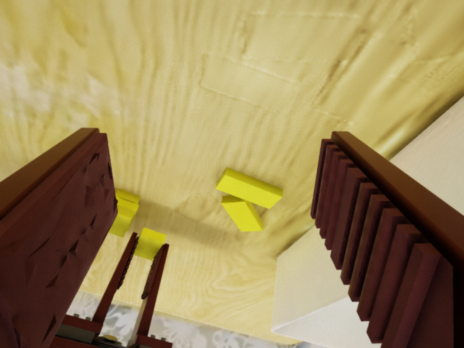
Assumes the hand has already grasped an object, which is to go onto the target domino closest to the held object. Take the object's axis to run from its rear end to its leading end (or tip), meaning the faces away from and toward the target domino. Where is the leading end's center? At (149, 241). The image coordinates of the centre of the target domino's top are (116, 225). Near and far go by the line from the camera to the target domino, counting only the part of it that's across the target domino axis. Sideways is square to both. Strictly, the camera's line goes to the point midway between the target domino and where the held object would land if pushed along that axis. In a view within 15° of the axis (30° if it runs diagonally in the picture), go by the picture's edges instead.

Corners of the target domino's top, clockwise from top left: (107, 210), (132, 218), (123, 238), (101, 230)
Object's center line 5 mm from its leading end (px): (147, 246)
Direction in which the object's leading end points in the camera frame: [0.16, -0.76, 0.63]
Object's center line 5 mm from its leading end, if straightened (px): (147, 246)
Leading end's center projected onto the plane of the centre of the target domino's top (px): (150, 237)
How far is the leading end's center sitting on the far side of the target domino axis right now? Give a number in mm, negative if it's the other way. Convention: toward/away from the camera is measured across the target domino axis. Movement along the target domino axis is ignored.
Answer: 1
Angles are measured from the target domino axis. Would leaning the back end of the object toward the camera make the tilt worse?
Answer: Yes
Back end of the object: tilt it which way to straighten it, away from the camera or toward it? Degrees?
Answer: Away from the camera, 2.0°
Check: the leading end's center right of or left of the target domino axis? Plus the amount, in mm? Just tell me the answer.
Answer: 32 mm right
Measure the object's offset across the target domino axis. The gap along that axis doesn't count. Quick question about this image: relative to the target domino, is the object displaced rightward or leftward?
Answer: It's displaced rightward.
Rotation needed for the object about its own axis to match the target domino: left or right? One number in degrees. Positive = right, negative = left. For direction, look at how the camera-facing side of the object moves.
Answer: 1.0
